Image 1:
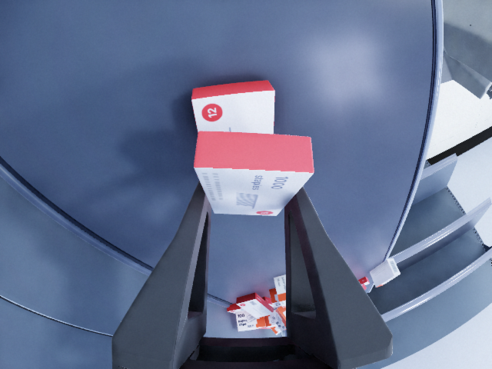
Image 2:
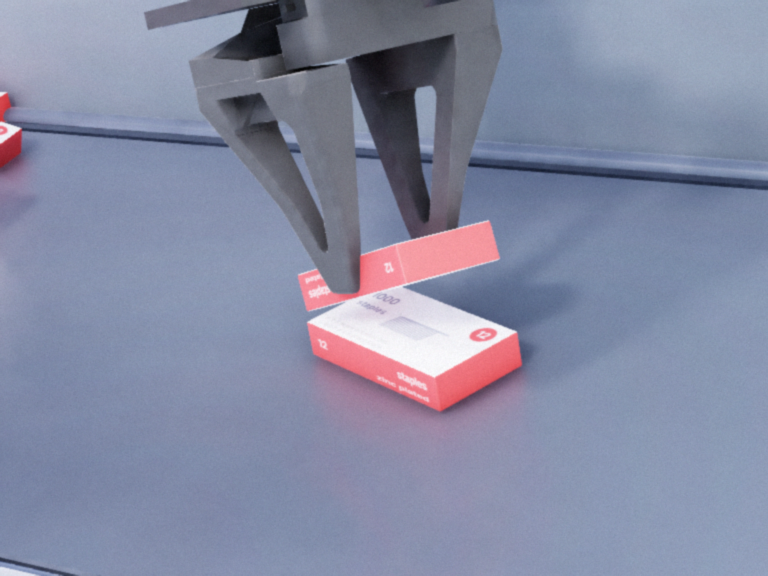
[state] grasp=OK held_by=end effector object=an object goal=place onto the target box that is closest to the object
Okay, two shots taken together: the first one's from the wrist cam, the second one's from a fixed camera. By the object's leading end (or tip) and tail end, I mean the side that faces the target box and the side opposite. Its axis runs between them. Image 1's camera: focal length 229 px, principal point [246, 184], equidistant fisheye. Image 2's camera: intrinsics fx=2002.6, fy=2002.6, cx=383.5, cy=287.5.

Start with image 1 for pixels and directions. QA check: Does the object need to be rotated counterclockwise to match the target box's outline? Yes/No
Yes
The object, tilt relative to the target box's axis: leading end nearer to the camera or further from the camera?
Nearer
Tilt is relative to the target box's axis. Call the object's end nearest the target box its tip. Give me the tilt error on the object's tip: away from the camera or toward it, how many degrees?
Toward the camera, 23.7°
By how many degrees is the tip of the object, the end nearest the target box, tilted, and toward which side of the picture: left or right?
13.0° to the right
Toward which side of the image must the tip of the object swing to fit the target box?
Left
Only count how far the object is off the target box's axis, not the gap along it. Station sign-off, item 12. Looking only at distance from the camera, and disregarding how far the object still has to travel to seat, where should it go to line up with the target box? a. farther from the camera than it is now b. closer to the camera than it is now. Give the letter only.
a
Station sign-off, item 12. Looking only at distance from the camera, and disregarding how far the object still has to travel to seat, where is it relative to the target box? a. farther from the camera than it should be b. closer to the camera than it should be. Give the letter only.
b
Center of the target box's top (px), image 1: [238, 154]
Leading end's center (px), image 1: [249, 172]
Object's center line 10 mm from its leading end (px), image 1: [248, 193]
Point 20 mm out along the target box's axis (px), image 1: [243, 182]
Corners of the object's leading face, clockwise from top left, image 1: [198, 130], [311, 136], [276, 194], [215, 192]
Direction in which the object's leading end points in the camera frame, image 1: [0.03, -0.95, 0.32]
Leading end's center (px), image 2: [400, 286]
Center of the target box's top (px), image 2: [409, 326]
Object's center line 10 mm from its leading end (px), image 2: [392, 256]
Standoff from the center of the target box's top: 1.72 cm
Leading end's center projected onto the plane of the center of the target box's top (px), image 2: [408, 332]
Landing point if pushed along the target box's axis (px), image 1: [244, 148]
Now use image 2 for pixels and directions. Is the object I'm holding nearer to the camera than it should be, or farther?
It's nearer than it should be.
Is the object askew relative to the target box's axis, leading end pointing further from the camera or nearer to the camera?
Nearer
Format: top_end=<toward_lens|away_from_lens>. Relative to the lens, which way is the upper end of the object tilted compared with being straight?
top_end=away_from_lens
